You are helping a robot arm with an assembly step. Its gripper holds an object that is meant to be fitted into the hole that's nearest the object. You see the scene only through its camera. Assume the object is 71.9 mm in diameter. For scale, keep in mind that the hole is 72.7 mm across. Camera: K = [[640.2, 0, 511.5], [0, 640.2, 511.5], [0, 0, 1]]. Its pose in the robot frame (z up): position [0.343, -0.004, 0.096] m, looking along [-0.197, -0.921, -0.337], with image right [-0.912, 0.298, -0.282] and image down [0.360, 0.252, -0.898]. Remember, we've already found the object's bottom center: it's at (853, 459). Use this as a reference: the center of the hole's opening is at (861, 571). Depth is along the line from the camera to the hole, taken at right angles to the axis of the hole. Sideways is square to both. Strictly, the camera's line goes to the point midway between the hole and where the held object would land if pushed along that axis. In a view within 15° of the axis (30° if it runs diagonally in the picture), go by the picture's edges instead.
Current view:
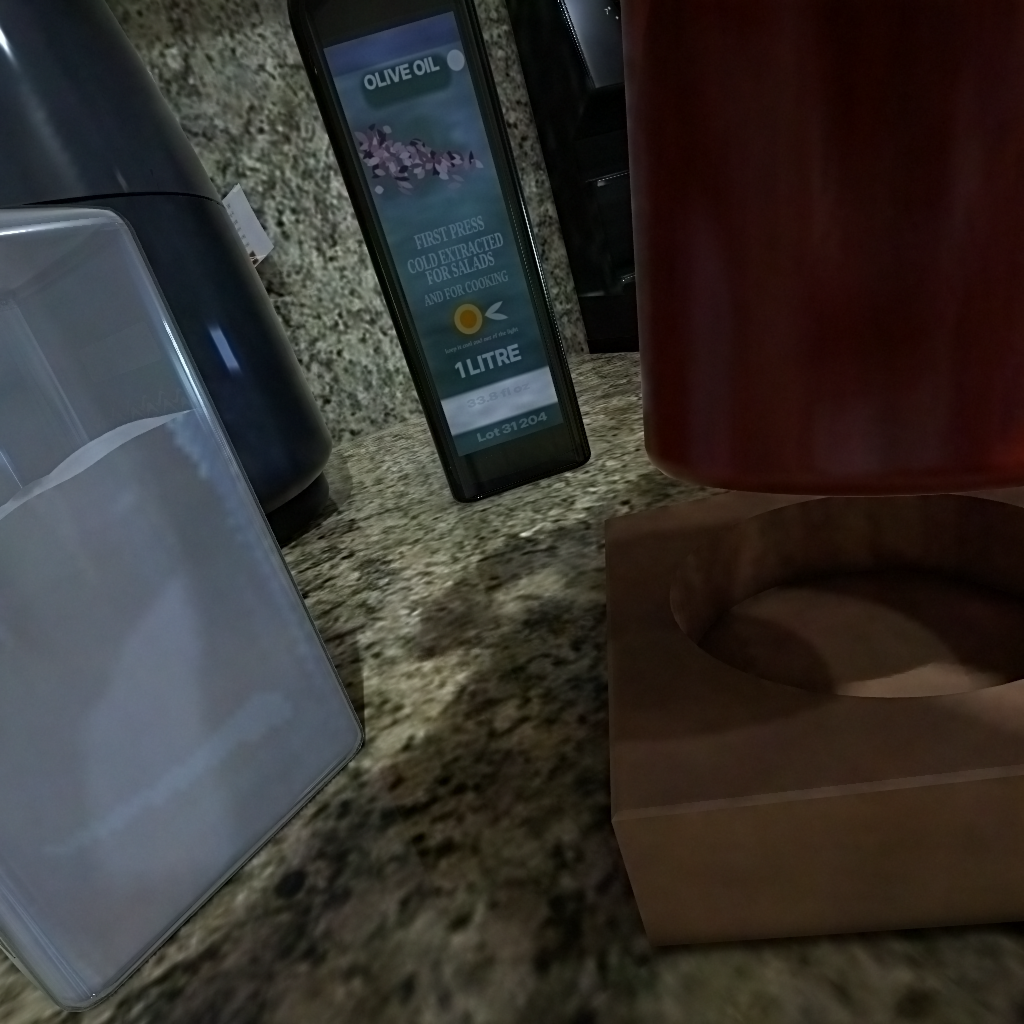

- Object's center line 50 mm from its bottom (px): (858, 150)
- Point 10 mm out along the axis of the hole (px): (856, 524)
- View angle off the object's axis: 81°
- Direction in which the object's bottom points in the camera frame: [0.10, 0.97, 0.21]
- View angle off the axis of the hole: 60°
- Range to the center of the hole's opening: 14.0 cm
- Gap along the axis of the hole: 23.4 mm
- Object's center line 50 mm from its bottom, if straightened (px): (820, 151)
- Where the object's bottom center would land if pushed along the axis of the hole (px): (866, 574)
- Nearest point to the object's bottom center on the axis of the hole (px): (849, 457)
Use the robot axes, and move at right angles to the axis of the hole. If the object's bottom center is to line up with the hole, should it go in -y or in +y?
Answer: -y
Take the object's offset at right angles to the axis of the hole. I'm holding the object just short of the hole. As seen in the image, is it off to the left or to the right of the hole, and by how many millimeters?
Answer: To the right, 0.7 mm
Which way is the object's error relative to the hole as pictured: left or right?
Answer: Right
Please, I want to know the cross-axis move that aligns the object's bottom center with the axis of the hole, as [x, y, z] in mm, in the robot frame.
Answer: [-0.4, -1.5, 0.0]
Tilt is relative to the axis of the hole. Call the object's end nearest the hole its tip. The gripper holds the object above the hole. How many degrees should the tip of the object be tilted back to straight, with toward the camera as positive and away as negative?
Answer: -12°
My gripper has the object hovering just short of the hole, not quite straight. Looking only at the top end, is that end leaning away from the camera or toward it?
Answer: Away from the camera.
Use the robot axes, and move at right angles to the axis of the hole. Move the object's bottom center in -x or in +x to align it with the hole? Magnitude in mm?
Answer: -x, 0.4 mm
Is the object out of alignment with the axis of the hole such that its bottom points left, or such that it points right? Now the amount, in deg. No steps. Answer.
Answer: Left, 6°
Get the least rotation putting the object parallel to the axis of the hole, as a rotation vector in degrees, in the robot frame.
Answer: [-5, 13, 0]
